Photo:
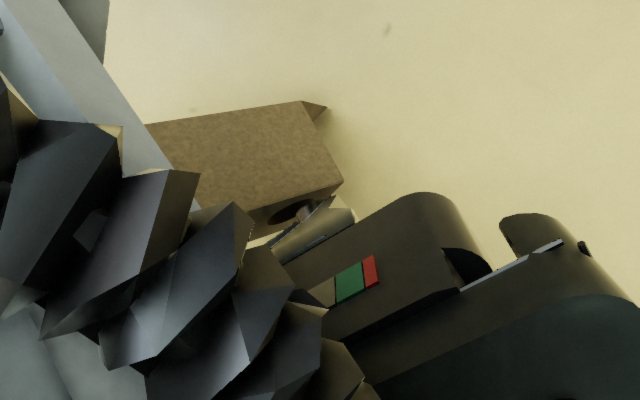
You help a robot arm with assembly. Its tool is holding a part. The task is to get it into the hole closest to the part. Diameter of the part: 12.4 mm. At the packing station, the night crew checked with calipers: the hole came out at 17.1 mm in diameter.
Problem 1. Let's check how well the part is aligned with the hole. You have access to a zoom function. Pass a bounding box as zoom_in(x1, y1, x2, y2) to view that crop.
zoom_in(220, 150, 370, 300)
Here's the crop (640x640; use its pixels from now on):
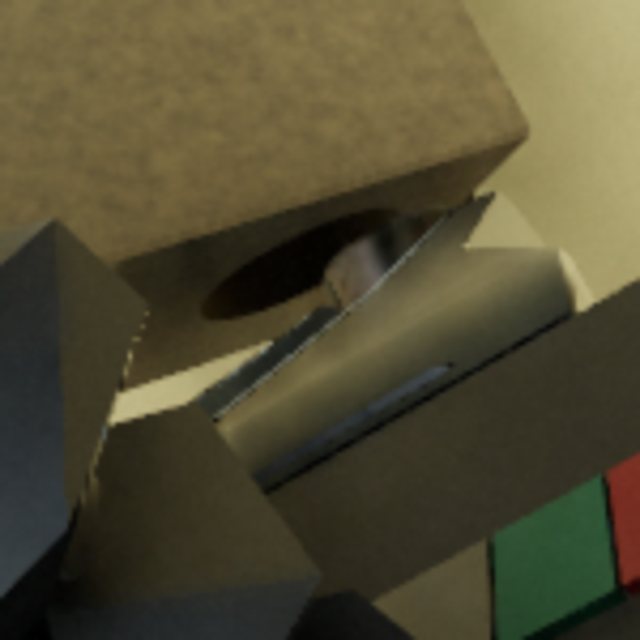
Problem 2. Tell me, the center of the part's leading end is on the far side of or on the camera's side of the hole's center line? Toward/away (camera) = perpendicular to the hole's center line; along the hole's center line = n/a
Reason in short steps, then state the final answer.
Leading end at (391, 242), hole at (302, 265)
Gap along the axis ≈ 0.9 mm
Pushed straight in, it lands at (386, 232)
Its miss has a component of 9.3 px away from the camera
Scale that way ≈ 3.17 px/mm
Offset = 9.3 / 3.17 = 2.9 mm
=> far side
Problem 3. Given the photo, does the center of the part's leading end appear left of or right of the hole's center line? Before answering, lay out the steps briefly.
Leading end at (391, 242), hole at (302, 265)
Gap along the axis ≈ 0.9 mm
Pushed straight in, it lands at (386, 232)
Its miss has a component of 89.8 px right
Scale that way ≈ 12.97 px/mm
Offset = 89.8 / 12.97 = 6.9 mm
=> right
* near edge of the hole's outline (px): (286, 240)
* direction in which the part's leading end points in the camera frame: [-0.44, -0.85, 0.27]
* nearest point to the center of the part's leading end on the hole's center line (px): (307, 275)
